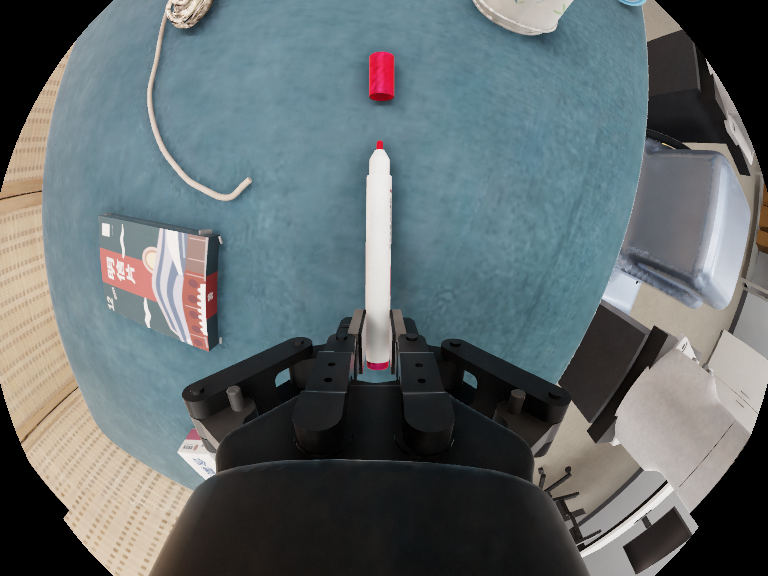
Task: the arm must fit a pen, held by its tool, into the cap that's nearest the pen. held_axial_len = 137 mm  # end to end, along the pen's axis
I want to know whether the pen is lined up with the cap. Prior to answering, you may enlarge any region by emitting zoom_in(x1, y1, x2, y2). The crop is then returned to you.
zoom_in(310, 60, 450, 200)
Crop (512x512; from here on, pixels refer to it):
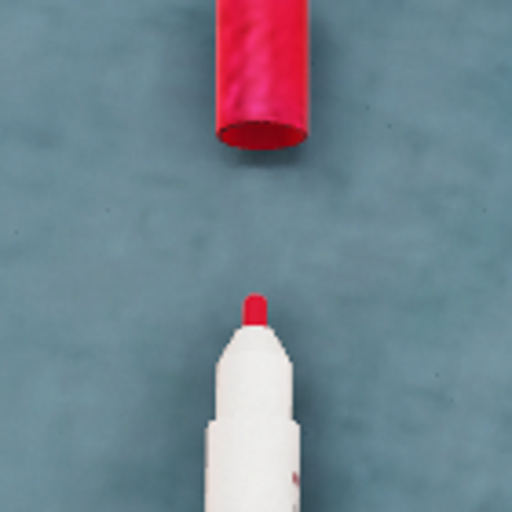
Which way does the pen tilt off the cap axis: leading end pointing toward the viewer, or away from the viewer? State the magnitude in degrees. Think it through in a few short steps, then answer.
If it were straight, the pen would be seen about 79° from end-on
It's seen about 63° from end-on
Its tail end leans 79 - 63 = 16° toward the viewer, so its leading end points away from the viewer
Final answer: Away, 16°
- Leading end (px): (255, 296)
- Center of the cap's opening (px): (261, 136)
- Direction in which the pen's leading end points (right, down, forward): [0.01, -1.00, -0.07]
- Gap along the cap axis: 30.1 mm
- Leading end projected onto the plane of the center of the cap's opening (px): (256, 132)
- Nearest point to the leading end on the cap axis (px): (261, 298)
